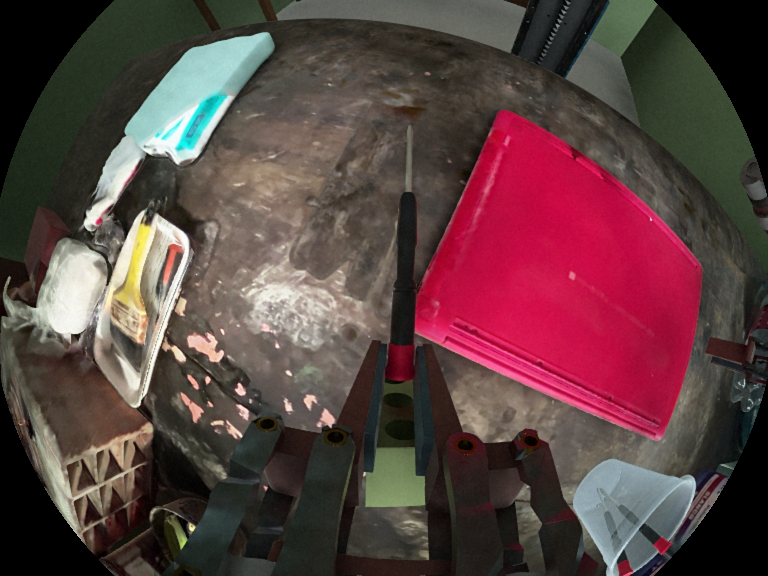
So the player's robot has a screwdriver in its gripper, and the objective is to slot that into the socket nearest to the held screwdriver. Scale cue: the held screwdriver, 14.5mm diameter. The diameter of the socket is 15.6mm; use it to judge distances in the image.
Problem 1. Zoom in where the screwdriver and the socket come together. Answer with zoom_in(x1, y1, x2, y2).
zoom_in(290, 230, 510, 450)
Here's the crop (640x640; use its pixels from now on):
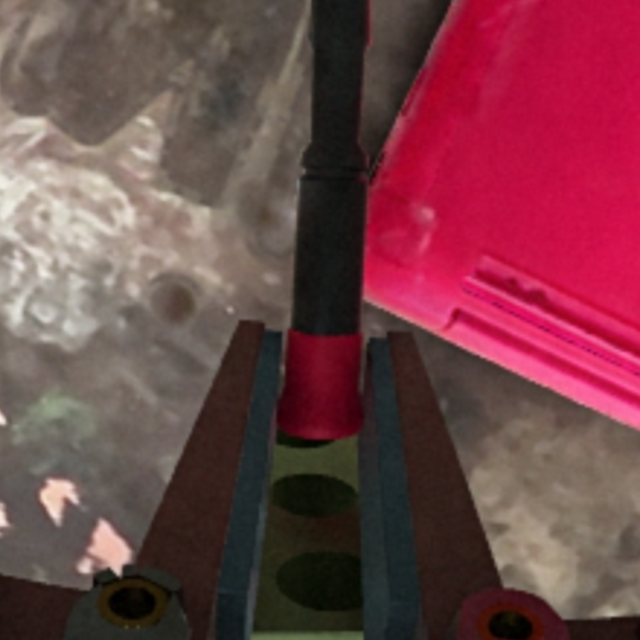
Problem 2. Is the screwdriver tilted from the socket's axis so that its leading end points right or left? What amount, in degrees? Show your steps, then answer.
Leading end at (319, 425)
50 mm back along its center line: (336, 108)
If it were straight, that would be at (340, 107)
The difference has a component of 4.6 px left
At about 6.69 px/mm, that's 4.6 / 6.69 = 0.7 mm
Its rear end leans asin(0.7 / 50) = 1° that way, so its leading end points right
Final answer: Right, 1 deg
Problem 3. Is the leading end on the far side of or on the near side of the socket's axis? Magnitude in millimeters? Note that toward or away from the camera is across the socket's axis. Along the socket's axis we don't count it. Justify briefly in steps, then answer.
Leading end at (319, 425), socket at (312, 494)
Gap along the axis ≈ 17.2 mm
Pushed straight in, it lands at (311, 516)
Its miss has a component of 22.5 px to the near side
Scale that way ≈ 2.92 px/mm
Offset = 22.5 / 2.92 = 7.7 mm
Final answer: Near side, 7.7 mm
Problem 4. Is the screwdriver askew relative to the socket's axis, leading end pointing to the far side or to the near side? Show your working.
If it were straight, the screwdriver would be seen about 65° from end-on
It's seen about 72° from end-on
Its rear end leans 72 - 65 = 7° to the far side, so its leading end points to the near side
Final answer: Near side
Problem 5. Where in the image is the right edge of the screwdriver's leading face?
(365, 428)
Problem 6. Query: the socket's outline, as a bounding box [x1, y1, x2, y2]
[268, 473, 357, 517]
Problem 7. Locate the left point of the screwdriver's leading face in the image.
(273, 422)
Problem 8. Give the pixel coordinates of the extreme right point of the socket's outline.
(357, 497)
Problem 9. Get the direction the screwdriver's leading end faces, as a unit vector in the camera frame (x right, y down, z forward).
[-0.05, 1.00, 0.00]
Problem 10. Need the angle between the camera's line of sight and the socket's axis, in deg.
60 deg
